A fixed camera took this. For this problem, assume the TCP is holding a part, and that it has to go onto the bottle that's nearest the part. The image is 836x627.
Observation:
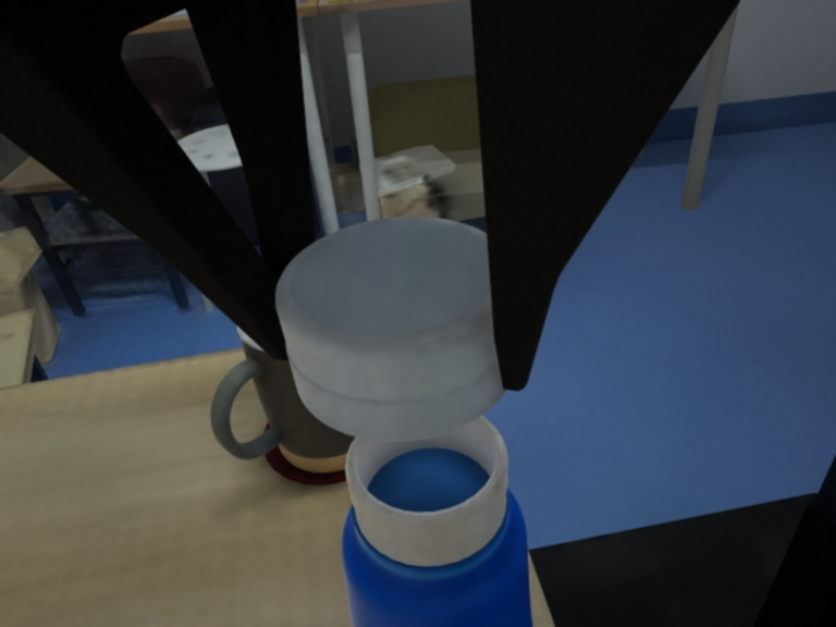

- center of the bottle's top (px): (425, 453)
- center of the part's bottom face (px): (405, 360)
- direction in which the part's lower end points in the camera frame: [0.09, 0.80, 0.60]
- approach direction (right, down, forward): [0.07, 0.81, 0.58]
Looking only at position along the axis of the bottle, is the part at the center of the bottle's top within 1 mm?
no
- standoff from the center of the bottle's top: 28.6 mm
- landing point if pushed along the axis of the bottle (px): (417, 463)
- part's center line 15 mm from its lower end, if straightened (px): (398, 294)
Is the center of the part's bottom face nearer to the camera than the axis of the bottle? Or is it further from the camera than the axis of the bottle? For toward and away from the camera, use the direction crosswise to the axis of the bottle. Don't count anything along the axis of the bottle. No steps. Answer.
nearer
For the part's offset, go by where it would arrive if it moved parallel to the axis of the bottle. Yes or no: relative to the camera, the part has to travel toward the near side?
No
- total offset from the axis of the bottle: 3.2 mm
